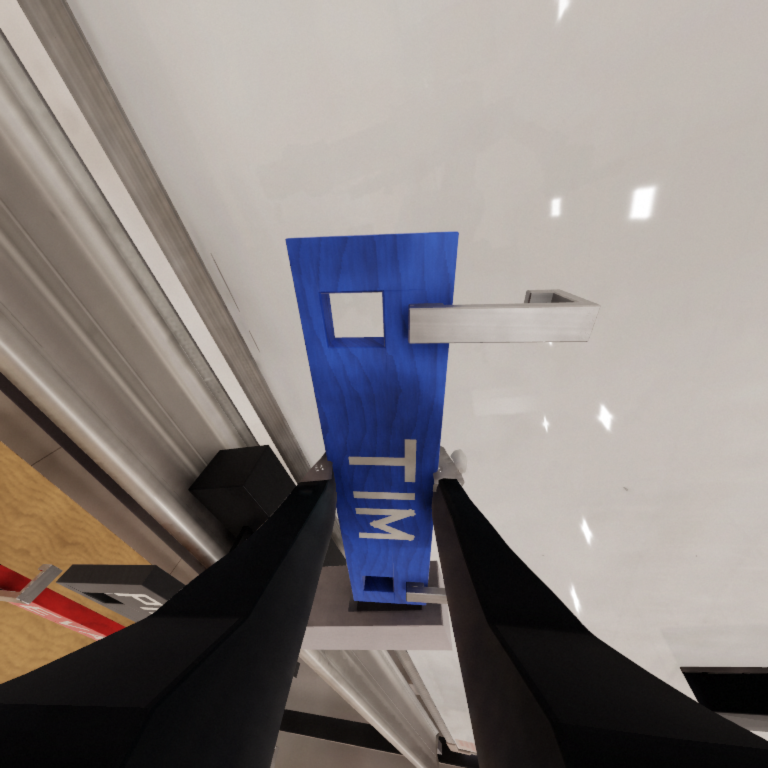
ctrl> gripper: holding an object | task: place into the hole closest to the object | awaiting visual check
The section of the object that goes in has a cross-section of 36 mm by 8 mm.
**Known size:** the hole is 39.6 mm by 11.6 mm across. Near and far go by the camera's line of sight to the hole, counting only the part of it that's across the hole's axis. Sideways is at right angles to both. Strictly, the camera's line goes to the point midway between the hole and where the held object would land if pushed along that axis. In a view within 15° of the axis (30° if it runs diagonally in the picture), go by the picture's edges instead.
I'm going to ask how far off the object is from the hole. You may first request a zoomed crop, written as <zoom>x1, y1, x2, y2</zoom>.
<zoom>180, 330, 520, 670</zoom>
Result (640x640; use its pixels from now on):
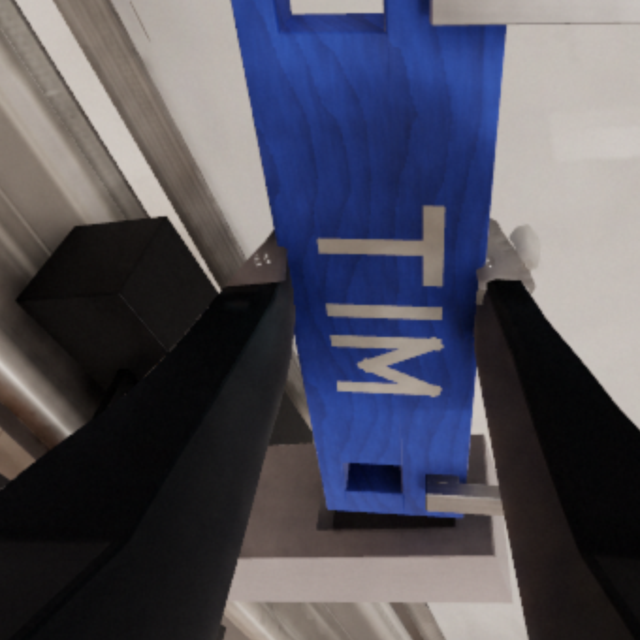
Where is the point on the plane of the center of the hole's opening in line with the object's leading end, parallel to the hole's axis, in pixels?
(403, 511)
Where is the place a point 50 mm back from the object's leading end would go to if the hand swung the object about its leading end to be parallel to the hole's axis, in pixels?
(340, 399)
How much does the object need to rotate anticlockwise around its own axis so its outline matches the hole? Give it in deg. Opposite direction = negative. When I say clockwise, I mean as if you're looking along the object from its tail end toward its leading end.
0
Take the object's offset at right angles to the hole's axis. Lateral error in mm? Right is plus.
3.1 mm
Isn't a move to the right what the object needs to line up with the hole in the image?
No
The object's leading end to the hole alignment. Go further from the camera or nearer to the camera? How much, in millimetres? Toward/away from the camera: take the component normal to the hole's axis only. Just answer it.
Further, 4.7 mm
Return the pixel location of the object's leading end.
(395, 496)
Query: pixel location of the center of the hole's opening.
(385, 503)
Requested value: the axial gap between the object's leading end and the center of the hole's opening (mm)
9.3 mm
